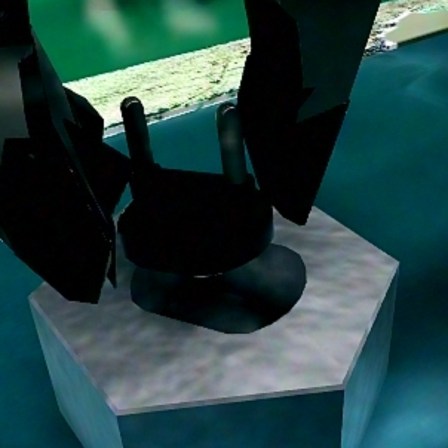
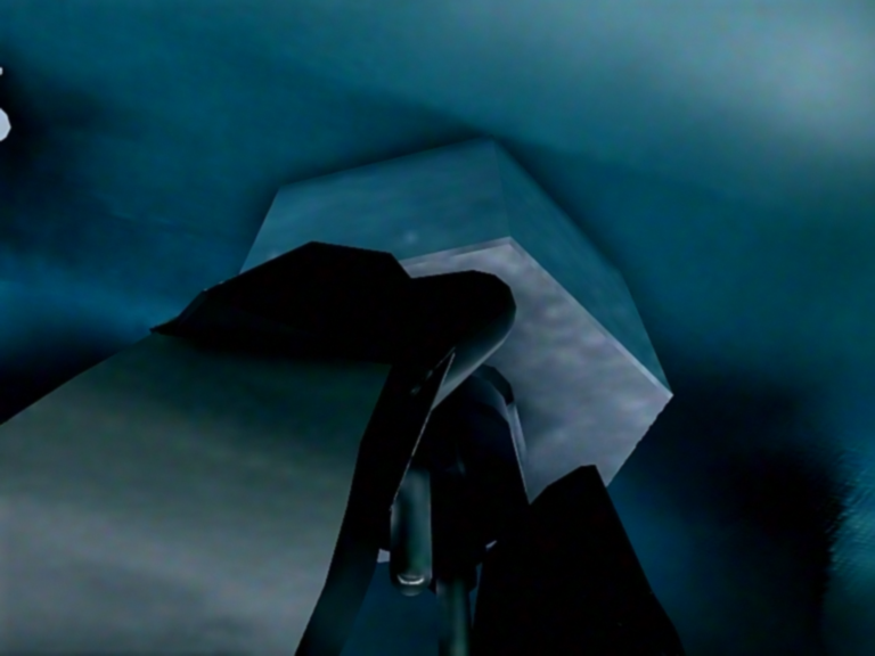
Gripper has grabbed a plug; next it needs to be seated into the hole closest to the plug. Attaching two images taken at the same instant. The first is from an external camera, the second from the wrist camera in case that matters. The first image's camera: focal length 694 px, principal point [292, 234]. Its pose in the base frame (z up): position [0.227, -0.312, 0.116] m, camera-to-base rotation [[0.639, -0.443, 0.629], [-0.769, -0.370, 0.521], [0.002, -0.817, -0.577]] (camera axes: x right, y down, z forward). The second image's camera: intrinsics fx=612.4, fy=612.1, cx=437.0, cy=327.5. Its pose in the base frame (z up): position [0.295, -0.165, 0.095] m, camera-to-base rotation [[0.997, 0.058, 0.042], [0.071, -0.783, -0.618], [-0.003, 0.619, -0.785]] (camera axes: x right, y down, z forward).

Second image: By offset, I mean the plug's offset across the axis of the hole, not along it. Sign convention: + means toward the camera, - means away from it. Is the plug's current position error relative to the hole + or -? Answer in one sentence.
The error is +.

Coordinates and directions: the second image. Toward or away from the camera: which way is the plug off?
Toward the camera

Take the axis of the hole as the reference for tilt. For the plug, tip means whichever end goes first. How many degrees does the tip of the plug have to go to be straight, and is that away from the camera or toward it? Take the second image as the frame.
7°, toward the camera

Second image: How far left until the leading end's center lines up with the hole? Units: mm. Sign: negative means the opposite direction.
0.3

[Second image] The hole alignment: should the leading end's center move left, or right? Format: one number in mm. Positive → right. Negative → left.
-0.3

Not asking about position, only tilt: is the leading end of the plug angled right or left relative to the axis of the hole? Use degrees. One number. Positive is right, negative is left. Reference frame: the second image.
-2

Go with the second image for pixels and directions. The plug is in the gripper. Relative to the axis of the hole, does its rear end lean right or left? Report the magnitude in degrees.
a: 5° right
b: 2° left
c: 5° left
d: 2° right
d
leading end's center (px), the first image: [199, 241]
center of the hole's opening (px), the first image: [219, 276]
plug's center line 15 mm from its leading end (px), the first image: [188, 169]
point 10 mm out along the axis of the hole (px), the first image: [216, 234]
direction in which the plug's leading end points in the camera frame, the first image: [0.07, 0.86, 0.50]
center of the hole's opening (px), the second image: [429, 439]
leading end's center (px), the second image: [430, 450]
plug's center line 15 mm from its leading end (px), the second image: [433, 540]
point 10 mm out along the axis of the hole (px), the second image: [428, 494]
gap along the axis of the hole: 6.3 mm
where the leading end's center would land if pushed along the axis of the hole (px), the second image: [431, 417]
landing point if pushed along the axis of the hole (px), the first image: [202, 266]

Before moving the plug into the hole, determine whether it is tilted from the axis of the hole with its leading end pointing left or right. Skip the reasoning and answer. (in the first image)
right
